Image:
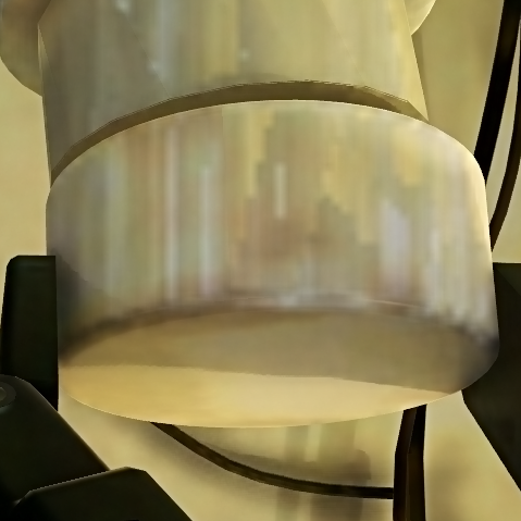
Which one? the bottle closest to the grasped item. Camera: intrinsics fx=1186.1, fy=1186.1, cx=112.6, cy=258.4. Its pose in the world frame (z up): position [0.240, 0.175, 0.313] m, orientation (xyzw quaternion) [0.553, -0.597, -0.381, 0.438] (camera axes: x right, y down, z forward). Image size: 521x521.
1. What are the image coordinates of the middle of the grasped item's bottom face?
(260, 200)
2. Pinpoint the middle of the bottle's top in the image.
(238, 171)
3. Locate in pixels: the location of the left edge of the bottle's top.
(52, 201)
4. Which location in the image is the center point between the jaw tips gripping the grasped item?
(259, 308)
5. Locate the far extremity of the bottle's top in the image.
(249, 234)
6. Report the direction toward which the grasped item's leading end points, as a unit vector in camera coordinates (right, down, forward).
[0.00, -0.93, 0.37]
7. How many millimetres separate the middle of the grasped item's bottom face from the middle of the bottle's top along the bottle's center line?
5.0 mm
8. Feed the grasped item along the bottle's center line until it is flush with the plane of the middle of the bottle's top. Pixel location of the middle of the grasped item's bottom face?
(255, 168)
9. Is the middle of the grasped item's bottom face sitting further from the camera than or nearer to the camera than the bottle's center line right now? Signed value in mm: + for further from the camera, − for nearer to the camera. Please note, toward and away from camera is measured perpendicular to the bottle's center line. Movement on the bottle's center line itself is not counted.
-0.3
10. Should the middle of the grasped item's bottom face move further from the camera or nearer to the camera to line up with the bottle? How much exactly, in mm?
0.3 mm further
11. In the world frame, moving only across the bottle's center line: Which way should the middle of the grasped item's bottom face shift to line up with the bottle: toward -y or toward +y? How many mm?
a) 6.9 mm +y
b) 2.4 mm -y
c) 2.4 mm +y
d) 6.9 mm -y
c
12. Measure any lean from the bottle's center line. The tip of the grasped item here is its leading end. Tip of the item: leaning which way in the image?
Right
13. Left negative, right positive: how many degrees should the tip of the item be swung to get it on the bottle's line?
-5°
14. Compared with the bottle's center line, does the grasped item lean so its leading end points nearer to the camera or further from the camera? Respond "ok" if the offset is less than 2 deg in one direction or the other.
further
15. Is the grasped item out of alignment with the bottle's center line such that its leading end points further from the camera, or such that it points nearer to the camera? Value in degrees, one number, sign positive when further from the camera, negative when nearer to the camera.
3
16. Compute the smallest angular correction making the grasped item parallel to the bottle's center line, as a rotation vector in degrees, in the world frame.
[6, -3, 0]
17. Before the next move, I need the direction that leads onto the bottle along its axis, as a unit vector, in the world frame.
[0.00, 0.00, -1.00]
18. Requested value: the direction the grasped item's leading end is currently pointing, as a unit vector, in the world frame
[-0.04, -0.10, -0.99]
